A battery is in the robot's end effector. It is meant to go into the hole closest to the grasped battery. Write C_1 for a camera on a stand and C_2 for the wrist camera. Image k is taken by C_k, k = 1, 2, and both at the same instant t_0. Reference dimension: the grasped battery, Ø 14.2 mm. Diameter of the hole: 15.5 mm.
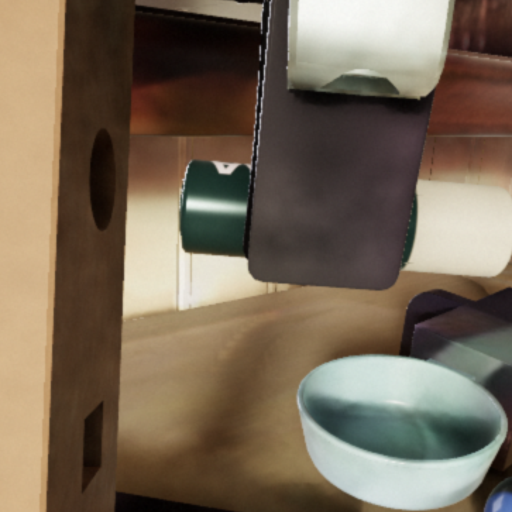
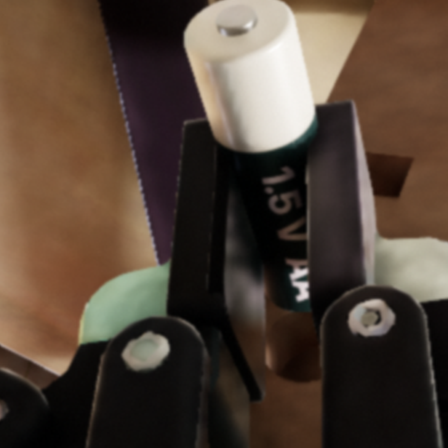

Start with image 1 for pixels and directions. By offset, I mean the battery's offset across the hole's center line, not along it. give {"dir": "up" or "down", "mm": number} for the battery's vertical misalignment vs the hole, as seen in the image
{"dir": "down", "mm": 3.3}
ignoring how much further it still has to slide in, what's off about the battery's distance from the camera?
it's too close
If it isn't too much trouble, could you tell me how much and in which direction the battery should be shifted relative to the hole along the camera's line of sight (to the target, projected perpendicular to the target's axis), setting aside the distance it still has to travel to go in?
1.5 mm away from the camera
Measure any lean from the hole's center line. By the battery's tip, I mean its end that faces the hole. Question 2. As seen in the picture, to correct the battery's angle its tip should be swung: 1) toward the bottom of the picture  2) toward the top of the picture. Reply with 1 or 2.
1
